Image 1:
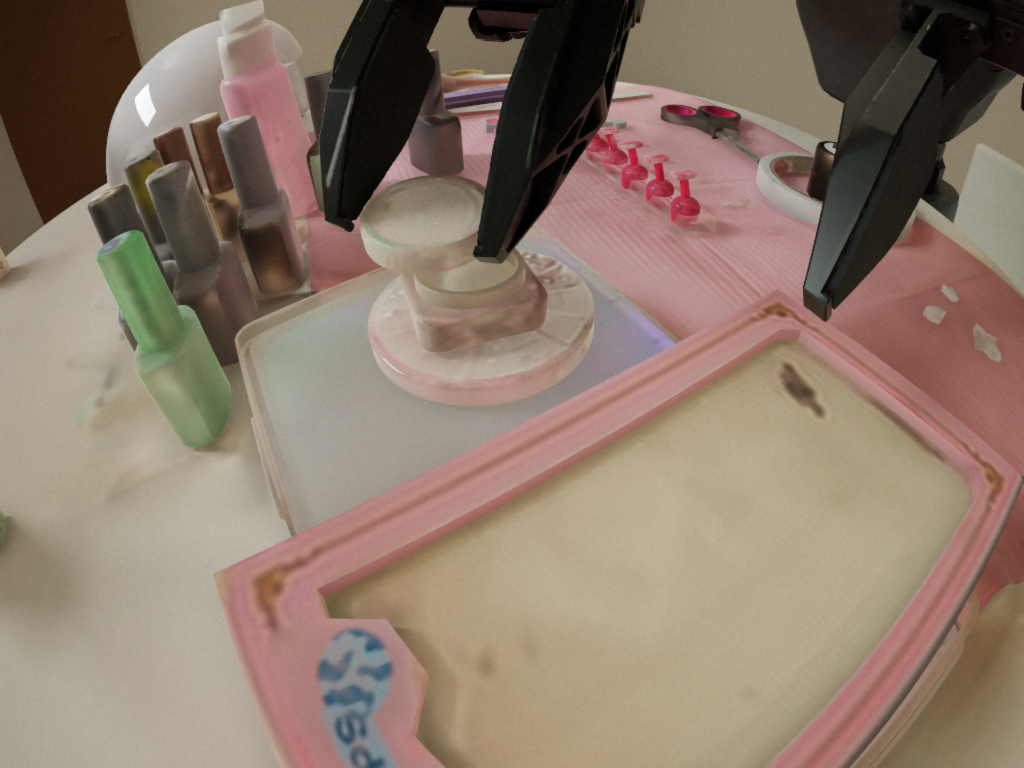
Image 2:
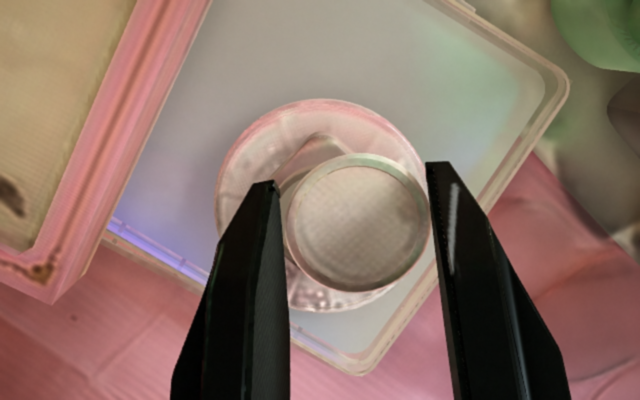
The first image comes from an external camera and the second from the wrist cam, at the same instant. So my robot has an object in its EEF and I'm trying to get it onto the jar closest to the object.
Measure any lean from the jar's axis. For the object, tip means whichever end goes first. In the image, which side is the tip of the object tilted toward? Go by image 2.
Right
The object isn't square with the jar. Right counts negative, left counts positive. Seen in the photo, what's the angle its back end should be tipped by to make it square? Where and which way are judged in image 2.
-5.8°
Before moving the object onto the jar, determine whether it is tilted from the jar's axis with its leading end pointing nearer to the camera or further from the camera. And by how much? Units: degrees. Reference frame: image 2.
8.4° further
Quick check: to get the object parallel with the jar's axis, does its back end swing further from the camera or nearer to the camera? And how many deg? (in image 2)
8.4° further
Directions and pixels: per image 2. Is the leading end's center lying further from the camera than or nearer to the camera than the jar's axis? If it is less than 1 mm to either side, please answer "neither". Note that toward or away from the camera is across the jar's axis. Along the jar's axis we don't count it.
Nearer
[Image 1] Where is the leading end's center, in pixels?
(430, 231)
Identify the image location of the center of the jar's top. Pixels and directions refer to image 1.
(468, 265)
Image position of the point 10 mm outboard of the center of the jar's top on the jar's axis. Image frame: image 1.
(464, 227)
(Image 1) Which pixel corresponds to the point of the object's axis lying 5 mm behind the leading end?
(428, 213)
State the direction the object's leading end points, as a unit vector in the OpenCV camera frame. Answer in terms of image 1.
[0.01, 0.58, 0.81]
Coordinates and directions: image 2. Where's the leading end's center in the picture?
(358, 220)
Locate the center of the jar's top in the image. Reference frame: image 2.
(322, 217)
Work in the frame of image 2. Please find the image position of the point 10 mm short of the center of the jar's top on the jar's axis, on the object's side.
(322, 232)
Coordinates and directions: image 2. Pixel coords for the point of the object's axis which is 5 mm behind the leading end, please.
(357, 225)
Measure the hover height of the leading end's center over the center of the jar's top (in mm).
8.7
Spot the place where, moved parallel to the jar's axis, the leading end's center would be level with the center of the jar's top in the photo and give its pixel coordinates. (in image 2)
(356, 209)
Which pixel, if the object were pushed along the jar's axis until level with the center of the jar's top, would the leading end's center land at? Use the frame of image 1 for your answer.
(435, 262)
